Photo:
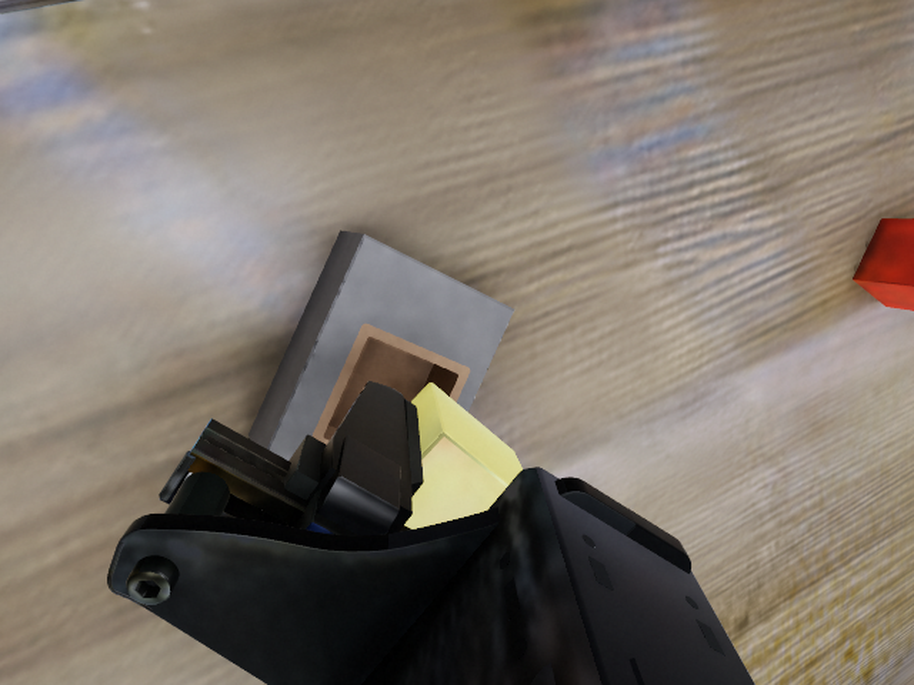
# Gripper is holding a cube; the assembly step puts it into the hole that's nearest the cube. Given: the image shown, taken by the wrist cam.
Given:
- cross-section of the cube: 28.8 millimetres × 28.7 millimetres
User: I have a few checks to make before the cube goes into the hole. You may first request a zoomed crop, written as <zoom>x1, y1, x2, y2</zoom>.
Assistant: <zoom>190, 270, 570, 650</zoom>
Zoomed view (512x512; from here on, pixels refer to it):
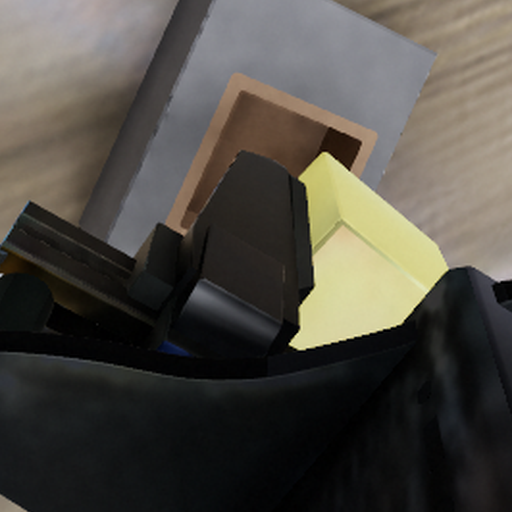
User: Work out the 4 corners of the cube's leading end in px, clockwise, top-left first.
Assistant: (323, 148), (439, 245), (333, 354), (215, 264)
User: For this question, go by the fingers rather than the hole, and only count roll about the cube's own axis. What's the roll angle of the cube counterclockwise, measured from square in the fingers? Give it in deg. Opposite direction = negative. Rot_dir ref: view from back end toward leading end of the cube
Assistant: -8
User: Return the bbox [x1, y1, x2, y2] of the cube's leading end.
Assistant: [215, 148, 439, 354]
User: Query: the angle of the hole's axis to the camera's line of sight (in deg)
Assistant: 25
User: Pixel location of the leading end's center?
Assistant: (328, 255)
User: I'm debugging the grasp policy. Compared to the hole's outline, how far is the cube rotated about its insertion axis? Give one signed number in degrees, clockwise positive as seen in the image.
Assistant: 15°
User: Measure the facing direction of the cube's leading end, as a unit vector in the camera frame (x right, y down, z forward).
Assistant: [-0.12, -0.26, 0.96]
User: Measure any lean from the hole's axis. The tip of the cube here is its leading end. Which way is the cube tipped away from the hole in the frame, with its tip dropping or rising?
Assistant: rising
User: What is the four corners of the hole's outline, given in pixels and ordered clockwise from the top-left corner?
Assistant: (240, 89), (363, 141), (305, 269), (178, 226)
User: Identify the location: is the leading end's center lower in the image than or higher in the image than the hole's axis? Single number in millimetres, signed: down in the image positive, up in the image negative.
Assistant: 6
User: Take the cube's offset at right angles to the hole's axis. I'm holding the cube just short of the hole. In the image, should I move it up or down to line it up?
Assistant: up
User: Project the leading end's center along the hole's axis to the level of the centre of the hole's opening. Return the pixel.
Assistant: (279, 210)
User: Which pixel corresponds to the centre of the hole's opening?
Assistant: (274, 182)
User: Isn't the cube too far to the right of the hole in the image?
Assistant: Yes
